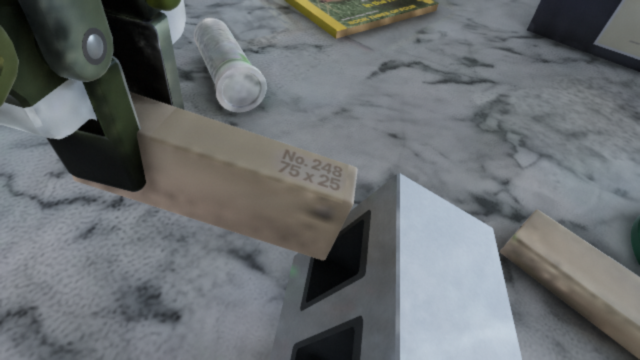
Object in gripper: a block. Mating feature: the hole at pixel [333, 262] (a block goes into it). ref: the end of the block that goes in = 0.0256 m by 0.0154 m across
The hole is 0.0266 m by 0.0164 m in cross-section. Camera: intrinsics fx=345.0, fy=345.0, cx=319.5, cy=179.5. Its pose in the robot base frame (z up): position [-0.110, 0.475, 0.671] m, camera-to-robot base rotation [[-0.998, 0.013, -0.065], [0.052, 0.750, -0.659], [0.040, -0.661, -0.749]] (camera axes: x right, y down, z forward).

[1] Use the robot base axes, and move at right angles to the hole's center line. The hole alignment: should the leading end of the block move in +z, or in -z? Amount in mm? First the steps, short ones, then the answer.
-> Move down in the image ≈ 12.6 mm, along [0.45, 0.73, -0.51]
Move away from the camera ≈ -0.2 mm, along [0.26, -0.65, -0.71]
z: 12.6 × -0.51 + -0.2 × -0.71 = -6.3 mm
Final answer: 6.3 mm -z
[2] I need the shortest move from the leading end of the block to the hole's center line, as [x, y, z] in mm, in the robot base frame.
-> [5.6, 9.3, -6.3]
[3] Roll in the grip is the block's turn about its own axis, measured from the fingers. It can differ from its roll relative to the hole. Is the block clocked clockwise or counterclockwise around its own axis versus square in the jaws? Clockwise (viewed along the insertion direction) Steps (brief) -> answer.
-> Across its leading end, its midline runs from [328, 242] to [356, 183]
Square in the fingers, that would run from [329, 237] to [356, 188]
So it's rolled about 8° counterclockwise
Final answer: counterclockwise
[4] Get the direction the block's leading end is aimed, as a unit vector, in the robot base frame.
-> [-0.95, 0.24, -0.22]
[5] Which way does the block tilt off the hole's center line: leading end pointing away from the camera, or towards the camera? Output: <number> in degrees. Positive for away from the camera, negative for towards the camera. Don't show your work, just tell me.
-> -14
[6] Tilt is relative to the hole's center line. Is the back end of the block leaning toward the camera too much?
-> No
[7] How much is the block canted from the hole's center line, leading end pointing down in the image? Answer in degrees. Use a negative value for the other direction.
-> -8
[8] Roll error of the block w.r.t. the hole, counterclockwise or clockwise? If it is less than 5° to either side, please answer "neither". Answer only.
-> counterclockwise
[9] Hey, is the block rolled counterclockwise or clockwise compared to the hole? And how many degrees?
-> 7° counterclockwise
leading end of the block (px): [341, 215]
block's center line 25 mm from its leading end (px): [255, 188]
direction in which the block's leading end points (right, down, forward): [0.95, 0.31, 0.07]
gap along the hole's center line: 3.8 mm
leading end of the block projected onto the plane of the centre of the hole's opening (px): [352, 221]
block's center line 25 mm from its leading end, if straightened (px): [262, 175]
